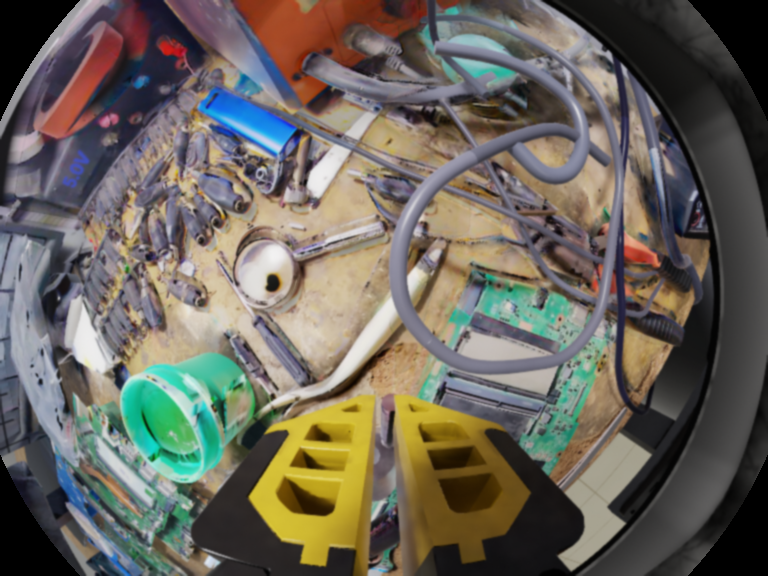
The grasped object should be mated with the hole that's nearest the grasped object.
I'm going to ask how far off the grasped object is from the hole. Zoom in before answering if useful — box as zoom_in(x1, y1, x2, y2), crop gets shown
zoom_in(320, 380, 430, 490)
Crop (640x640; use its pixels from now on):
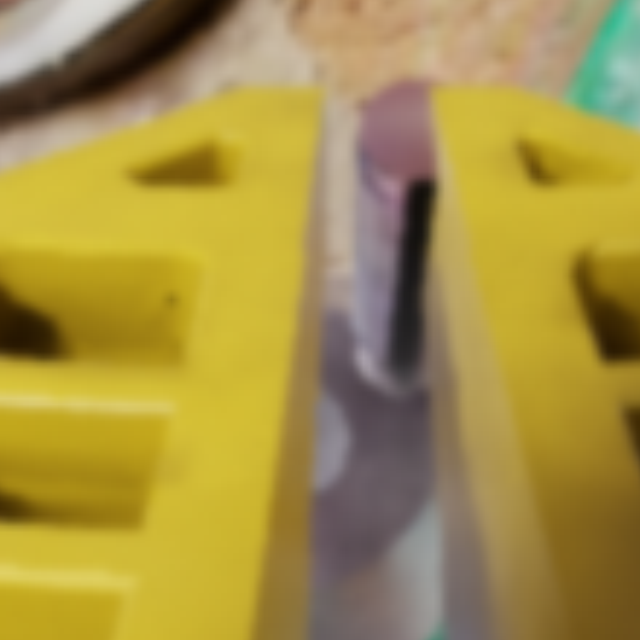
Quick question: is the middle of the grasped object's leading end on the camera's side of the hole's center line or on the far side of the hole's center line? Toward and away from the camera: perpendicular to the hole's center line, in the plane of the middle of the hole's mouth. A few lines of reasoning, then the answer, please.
Leading end at (398, 384), hole at (266, 440)
Gap along the axis ≈ 4.0 mm
Pushed straight in, it lands at (399, 408)
Its miss has a component of 14.8 px away from the camera
Scale that way ≈ 11.79 px/mm
Offset = 14.8 / 11.79 = 1.3 mm
Answer: Far side
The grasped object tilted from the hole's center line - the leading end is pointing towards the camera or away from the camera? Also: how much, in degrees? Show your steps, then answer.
Leading end at (398, 384)
30 mm back along its center line: (415, 187)
If it were straight, that would be at (380, 155)
The difference has a component of 35.8 px towards the camera
At about 14.09 px/mm, that's 35.8 / 14.09 = 2.5 mm
Its back end leans asin(2.5 / 30) = 5° that way, so its leading end points away from the camera
Answer: Away, 5°
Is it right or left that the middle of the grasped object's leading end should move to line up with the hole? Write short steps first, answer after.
Leading end at (398, 384), hole at (266, 440)
Gap along the axis ≈ 4.0 mm
Pushed straight in, it lands at (399, 408)
Its miss has a component of 136.9 px right
Scale that way ≈ 13.78 px/mm
Offset = 136.9 / 13.78 = 9.9 mm
Answer: Left
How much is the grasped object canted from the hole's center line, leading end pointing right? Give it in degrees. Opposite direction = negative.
-3
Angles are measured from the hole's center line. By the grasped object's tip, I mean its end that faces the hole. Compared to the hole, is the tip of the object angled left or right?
Left.
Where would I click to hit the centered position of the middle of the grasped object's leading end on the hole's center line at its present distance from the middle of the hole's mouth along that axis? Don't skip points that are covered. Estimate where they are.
(261, 418)
